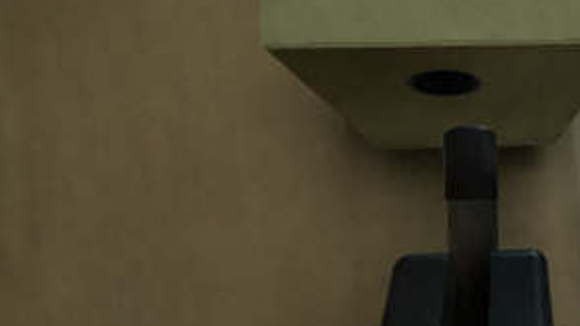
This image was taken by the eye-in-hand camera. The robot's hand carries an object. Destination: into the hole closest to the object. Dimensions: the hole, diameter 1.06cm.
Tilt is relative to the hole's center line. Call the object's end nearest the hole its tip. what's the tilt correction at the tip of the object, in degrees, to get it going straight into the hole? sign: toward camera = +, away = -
-8°
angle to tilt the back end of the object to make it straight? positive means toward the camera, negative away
+8°
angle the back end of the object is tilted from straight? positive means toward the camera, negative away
-8°
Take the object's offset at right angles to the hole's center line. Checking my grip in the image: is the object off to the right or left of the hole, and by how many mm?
Right, 3.5 mm
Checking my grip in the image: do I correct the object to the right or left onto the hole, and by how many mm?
Left, 3.5 mm
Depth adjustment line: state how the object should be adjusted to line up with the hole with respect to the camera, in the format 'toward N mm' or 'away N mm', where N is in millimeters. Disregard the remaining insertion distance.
away 6.4 mm
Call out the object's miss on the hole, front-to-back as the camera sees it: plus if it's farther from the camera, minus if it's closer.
-6.4 mm
